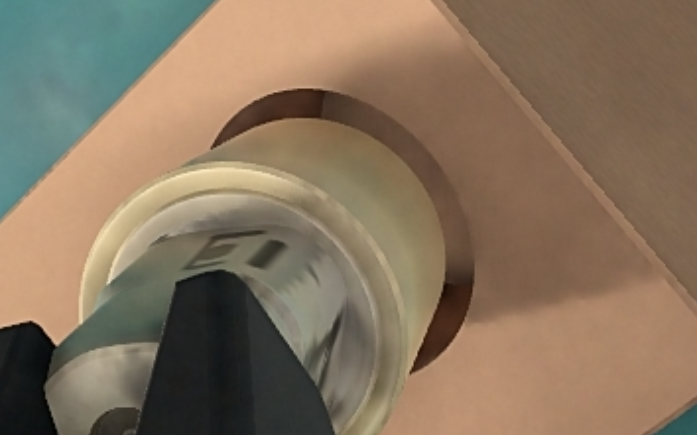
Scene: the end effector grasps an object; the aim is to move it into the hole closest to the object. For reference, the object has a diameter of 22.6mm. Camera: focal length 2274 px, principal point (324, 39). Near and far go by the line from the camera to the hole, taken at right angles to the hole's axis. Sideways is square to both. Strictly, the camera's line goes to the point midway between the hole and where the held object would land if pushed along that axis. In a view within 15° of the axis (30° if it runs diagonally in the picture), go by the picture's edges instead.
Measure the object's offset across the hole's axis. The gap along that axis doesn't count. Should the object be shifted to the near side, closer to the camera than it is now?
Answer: No

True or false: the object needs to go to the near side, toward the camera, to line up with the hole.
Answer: False

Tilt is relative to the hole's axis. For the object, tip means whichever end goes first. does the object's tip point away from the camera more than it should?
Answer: yes

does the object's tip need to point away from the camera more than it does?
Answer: no
